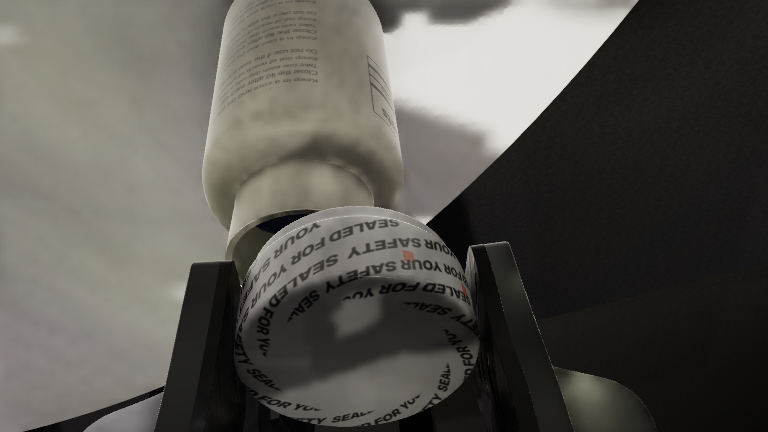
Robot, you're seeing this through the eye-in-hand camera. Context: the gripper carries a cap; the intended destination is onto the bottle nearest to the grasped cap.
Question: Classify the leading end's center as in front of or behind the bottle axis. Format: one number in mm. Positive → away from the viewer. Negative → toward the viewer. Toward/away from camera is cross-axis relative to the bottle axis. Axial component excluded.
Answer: -11.4
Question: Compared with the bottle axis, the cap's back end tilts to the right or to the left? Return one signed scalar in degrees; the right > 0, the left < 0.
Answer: 0
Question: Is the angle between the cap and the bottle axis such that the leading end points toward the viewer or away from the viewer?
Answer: Away
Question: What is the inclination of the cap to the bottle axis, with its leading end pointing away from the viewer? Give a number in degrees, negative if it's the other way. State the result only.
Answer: 9
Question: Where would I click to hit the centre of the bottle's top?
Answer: (305, 262)
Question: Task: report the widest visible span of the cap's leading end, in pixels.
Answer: 204 px
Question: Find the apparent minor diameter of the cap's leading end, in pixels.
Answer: 142 px
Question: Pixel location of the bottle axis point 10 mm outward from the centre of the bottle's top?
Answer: (305, 302)
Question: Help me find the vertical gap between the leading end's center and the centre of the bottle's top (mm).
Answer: 14.0 mm
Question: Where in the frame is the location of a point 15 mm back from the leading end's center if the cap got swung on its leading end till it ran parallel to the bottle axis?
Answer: (358, 357)
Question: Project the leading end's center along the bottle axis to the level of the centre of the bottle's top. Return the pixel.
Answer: (350, 225)
